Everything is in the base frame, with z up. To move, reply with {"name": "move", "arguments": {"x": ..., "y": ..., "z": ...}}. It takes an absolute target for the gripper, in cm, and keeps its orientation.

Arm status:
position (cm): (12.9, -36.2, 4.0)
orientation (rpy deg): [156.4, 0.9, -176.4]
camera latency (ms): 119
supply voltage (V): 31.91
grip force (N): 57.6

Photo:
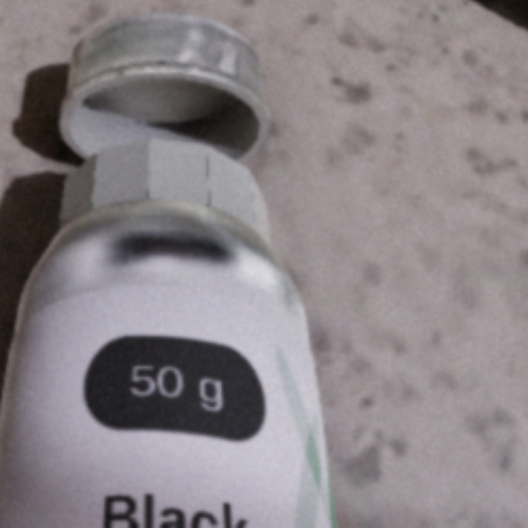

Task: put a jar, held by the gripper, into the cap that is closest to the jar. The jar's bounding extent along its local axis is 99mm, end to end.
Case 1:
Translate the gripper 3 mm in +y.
{"name": "move", "arguments": {"x": 12.9, "y": -35.9, "z": 4.0}}
